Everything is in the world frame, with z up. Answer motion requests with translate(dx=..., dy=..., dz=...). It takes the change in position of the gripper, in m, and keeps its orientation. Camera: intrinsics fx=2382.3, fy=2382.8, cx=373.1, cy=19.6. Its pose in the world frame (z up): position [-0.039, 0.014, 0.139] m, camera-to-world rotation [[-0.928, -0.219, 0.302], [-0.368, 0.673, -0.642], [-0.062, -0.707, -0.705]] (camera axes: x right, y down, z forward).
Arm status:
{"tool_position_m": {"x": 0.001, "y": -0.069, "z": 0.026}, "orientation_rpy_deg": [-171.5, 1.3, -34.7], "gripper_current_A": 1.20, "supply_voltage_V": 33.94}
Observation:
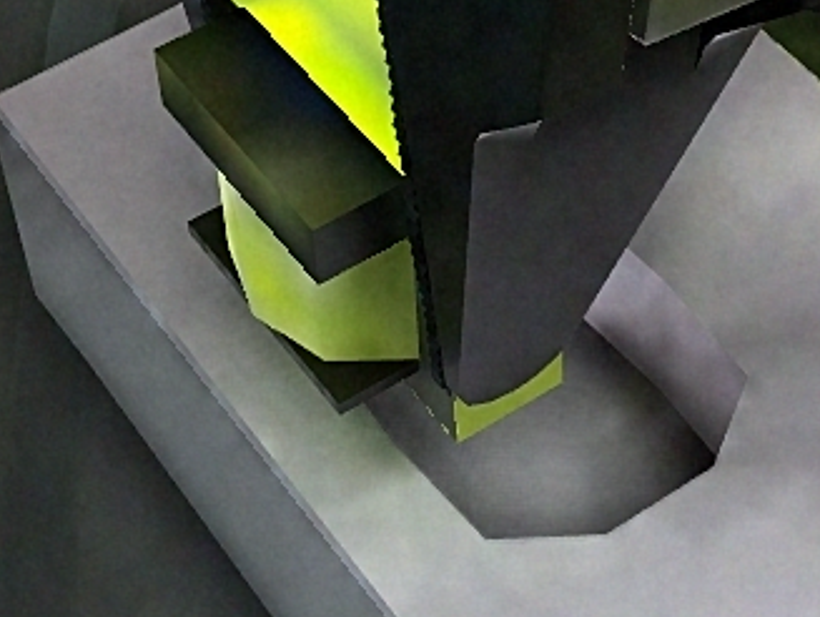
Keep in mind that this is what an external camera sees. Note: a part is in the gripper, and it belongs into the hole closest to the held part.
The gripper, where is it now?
{"x": 0.001, "y": -0.069, "z": 0.026}
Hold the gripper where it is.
translate(dx=0.000, dy=0.000, dz=0.000)
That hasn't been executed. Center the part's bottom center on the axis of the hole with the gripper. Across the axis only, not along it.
translate(dx=-0.009, dy=0.000, dz=0.000)
